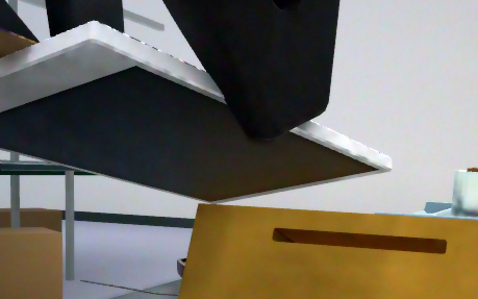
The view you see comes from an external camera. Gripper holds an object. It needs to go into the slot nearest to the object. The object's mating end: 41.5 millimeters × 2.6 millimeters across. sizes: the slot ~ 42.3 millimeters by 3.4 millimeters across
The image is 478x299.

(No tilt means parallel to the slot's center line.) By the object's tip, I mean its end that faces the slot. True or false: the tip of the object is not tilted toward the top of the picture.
False
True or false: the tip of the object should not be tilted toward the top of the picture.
True
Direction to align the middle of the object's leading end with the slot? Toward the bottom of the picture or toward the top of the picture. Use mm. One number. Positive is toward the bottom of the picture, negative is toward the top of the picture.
0.2
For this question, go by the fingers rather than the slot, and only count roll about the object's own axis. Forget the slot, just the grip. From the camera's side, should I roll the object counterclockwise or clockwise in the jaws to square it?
clockwise
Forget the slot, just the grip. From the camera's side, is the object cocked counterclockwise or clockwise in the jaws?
counterclockwise
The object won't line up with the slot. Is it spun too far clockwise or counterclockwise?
It's spun 7° too far counterclockwise.
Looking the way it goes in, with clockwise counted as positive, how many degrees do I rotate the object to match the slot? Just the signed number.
+7
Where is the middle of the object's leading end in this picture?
(297, 183)
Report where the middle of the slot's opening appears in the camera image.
(356, 240)
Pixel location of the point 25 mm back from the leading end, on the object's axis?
(193, 147)
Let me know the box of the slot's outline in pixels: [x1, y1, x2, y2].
[271, 227, 447, 254]
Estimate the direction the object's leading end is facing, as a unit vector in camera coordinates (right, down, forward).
[0.52, 0.14, 0.84]
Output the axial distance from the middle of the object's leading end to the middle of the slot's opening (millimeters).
36.9
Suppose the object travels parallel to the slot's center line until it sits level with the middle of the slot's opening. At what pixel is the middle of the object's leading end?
(355, 239)
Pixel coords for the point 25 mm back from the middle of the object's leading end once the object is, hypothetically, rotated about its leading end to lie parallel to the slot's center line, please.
(237, 124)
